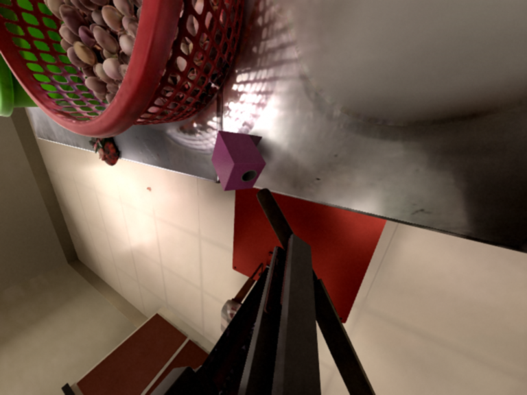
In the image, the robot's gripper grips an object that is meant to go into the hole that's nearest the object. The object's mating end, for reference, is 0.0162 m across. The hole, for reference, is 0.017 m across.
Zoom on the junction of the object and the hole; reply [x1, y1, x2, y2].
[200, 140, 310, 250]
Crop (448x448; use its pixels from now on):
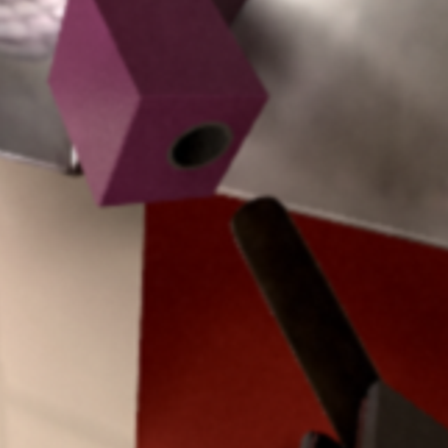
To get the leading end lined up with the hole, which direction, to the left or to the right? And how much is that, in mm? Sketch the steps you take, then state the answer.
Leading end at (253, 210), hole at (200, 146)
Gap along the axis ≈ 25.0 mm
Pushed straight in, it lands at (217, 142)
Its miss has a component of 17.1 px to the right
Scale that way ≈ 3.49 px/mm
Offset = 17.1 / 3.49 = 4.9 mm
Answer: 4.9 mm left
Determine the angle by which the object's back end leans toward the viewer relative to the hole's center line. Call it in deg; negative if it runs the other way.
+1
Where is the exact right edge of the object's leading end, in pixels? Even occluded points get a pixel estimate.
(277, 197)
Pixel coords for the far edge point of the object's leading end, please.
(258, 221)
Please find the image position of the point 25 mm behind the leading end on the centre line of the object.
(294, 287)
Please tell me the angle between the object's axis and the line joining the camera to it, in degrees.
62
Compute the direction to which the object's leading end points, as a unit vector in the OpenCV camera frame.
[-0.42, -0.79, 0.44]
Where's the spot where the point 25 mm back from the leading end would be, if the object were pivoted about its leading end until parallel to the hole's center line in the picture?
(294, 288)
